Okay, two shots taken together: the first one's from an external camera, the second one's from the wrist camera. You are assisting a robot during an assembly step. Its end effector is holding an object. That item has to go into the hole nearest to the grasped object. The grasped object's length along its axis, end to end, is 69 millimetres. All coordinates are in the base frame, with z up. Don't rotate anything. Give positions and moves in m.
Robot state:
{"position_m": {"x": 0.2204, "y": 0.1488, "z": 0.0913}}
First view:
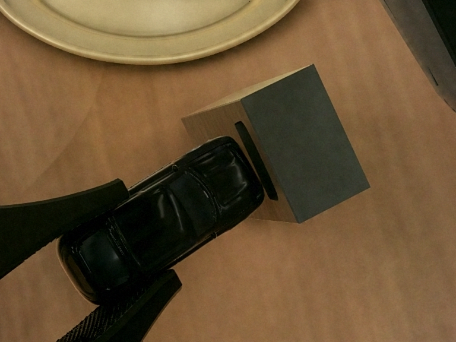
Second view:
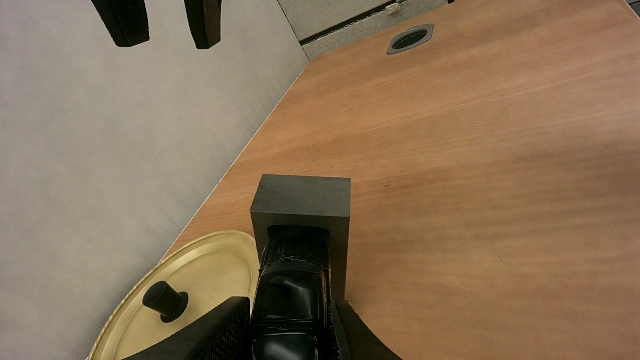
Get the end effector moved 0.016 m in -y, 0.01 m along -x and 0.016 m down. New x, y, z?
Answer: {"x": 0.2104, "y": 0.1328, "z": 0.0753}
